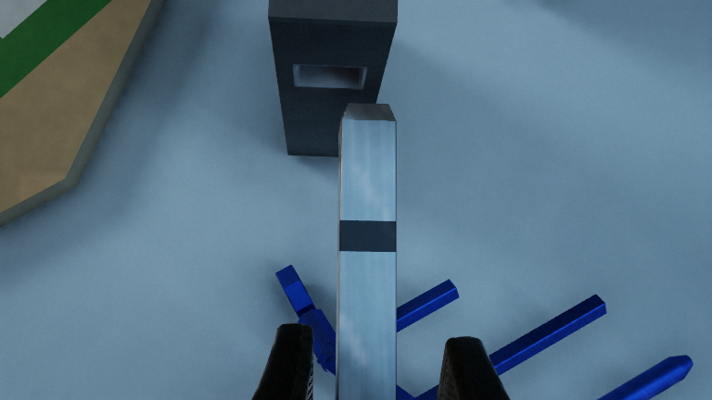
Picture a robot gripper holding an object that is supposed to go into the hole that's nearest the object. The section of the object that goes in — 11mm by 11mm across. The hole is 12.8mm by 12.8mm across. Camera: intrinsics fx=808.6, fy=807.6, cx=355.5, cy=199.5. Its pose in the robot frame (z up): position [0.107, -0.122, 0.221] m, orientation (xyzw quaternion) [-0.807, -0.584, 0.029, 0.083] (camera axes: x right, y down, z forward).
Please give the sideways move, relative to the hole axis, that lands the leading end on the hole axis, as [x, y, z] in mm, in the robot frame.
[-2.7, -7.4, 8.0]

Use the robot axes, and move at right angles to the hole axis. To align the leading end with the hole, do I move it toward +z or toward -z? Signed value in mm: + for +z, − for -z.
8.0

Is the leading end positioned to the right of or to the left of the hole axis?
right

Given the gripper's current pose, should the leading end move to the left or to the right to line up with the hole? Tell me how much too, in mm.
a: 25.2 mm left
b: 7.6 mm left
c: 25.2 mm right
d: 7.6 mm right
b

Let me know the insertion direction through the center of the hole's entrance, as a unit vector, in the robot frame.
[-0.94, 0.34, 0.00]

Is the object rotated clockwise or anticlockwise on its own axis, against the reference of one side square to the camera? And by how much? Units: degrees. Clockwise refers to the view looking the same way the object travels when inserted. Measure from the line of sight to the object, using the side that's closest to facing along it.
clockwise, 4 degrees

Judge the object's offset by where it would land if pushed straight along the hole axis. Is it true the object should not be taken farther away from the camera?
Yes

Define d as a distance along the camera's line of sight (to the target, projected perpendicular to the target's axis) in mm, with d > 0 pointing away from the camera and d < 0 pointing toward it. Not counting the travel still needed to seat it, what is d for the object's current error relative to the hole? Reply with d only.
8.3

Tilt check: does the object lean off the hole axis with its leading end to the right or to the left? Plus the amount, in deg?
left, 1 degree

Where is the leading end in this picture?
(366, 108)

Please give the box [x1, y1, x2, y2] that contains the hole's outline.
[295, 64, 364, 88]

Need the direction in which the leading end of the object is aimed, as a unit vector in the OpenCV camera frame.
[0.01, -0.98, 0.18]

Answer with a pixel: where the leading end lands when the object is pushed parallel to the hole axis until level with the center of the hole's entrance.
(367, 91)

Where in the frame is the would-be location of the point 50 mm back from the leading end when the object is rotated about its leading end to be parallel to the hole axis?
(360, 357)
